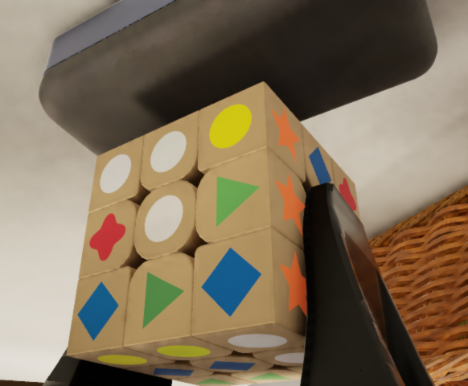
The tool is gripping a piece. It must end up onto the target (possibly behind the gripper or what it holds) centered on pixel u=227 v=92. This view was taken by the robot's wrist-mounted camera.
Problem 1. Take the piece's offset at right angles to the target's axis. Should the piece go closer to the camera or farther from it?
Closer
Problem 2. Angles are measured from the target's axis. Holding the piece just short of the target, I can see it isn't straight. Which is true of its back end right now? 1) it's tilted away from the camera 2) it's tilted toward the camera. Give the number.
1
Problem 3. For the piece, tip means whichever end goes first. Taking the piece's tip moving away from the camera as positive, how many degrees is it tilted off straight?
-2°
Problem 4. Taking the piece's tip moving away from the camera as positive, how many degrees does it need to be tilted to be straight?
2°
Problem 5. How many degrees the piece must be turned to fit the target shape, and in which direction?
5° clockwise
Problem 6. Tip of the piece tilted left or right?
Right
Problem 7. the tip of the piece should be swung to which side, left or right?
left
